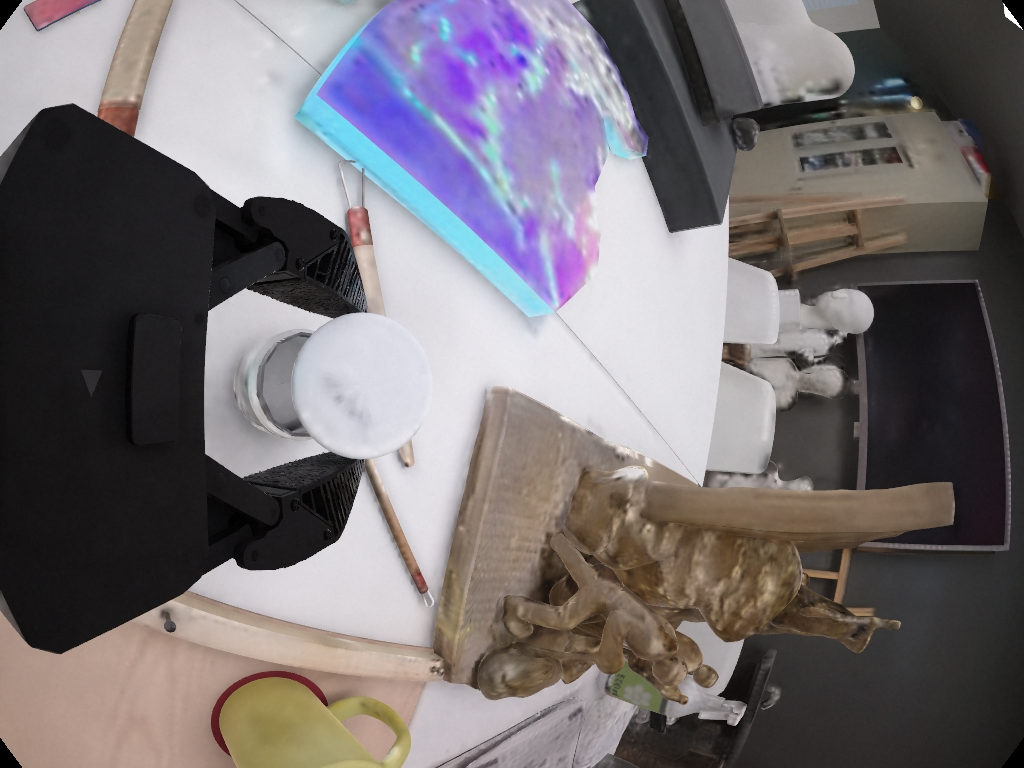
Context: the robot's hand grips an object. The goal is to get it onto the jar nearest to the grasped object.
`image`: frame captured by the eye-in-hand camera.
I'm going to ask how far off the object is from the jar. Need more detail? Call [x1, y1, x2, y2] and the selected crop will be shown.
[200, 260, 480, 540]
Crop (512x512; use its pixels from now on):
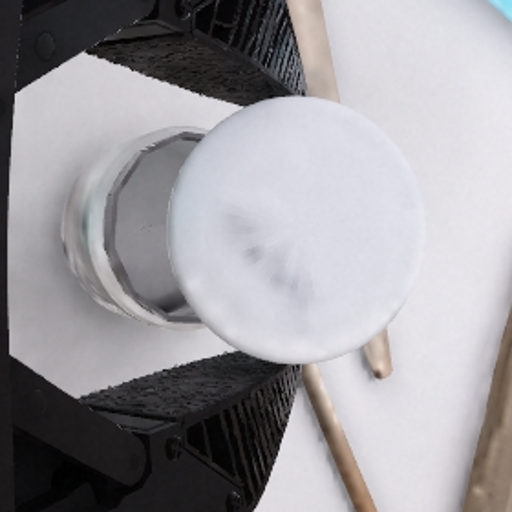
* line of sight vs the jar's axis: 21°

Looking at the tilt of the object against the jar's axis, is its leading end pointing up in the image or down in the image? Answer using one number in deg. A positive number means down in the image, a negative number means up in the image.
0
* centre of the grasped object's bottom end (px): (293, 230)
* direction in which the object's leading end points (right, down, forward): [-0.51, 0.00, 0.86]
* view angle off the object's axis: 10°
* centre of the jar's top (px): (199, 228)

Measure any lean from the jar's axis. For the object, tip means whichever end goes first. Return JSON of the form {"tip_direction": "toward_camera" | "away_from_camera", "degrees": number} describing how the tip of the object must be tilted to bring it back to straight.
{"tip_direction": "toward_camera", "degrees": 18}

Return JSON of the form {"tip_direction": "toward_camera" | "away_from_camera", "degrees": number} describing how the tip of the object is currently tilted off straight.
{"tip_direction": "away_from_camera", "degrees": 18}

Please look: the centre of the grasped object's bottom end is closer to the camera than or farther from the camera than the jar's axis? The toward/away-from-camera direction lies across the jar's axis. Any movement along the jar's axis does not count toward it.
farther

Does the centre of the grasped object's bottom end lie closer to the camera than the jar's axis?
no
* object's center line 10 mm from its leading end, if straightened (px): (314, 230)
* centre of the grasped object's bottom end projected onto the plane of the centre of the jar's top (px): (220, 230)
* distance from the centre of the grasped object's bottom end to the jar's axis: 6.5 mm
